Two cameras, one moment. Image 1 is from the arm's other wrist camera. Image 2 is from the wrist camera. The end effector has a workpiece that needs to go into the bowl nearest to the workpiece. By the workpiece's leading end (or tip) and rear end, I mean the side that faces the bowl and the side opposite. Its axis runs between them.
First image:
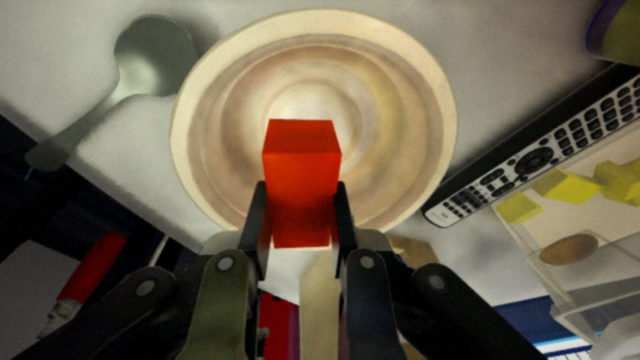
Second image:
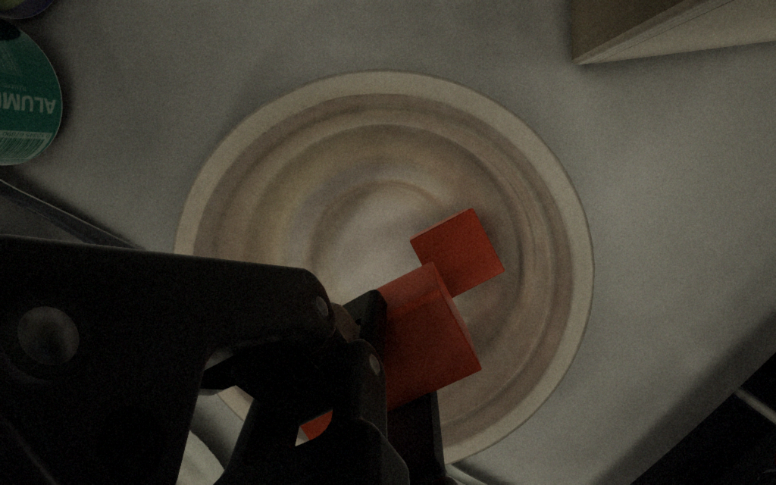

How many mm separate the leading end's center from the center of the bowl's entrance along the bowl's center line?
2.0 mm
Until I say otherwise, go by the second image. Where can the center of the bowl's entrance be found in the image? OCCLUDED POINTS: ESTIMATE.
[379, 293]
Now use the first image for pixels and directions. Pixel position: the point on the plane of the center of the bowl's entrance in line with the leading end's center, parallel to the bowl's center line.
[300, 168]
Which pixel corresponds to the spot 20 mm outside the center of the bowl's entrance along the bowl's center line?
[325, 202]
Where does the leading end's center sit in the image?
[301, 170]
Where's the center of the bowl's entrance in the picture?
[321, 177]
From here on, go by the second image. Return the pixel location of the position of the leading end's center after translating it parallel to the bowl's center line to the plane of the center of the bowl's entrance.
[378, 327]
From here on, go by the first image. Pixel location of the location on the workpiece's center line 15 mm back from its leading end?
[301, 188]
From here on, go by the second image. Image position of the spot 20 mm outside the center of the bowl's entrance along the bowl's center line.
[376, 313]
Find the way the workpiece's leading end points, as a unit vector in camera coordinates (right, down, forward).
[0.03, -0.23, 0.97]
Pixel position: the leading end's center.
[378, 329]
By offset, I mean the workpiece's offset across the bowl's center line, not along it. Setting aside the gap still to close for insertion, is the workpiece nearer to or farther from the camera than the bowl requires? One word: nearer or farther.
farther
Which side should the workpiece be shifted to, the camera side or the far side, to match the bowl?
The camera side, 13.6 mm.
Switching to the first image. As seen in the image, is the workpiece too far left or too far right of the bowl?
Too far left
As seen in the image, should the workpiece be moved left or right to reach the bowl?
Right
